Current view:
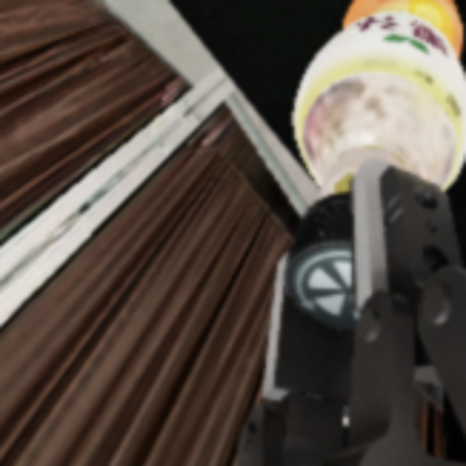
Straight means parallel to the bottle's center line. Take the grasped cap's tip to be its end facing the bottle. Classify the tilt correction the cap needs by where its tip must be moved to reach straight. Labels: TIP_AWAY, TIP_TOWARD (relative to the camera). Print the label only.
TIP_AWAY
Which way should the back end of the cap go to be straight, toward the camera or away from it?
Toward the camera, by 9°.
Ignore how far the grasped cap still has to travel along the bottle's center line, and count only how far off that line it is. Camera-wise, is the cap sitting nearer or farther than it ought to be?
farther
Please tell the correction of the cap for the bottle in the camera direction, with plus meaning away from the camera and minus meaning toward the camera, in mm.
-2 mm
